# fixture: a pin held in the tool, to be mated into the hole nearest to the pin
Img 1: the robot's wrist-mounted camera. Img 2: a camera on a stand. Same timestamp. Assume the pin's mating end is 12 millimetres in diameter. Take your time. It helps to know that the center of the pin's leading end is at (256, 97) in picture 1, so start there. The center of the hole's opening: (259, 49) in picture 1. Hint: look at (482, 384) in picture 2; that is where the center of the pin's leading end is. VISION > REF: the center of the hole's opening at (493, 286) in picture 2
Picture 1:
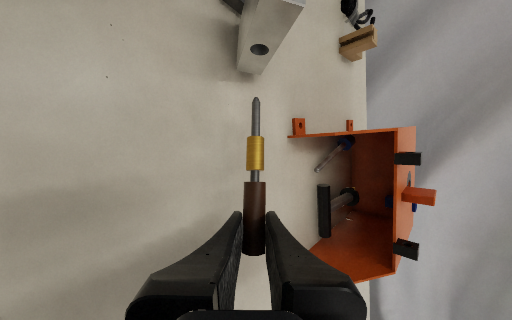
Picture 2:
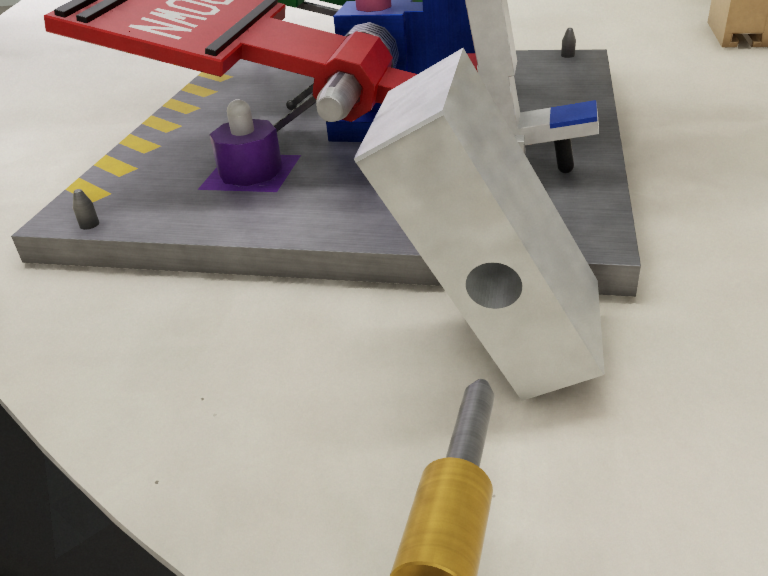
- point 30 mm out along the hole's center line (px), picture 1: (256, 91)
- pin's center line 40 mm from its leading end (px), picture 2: (444, 533)
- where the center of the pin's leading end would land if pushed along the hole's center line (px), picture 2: (494, 286)
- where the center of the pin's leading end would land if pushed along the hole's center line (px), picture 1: (259, 49)
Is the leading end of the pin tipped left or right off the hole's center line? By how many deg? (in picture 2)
right, 4 degrees
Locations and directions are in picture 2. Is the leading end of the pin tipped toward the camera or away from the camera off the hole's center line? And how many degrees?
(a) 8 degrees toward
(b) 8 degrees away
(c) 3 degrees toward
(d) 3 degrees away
b
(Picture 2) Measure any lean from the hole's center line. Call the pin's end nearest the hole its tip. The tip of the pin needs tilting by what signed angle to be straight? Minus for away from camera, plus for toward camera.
+8°
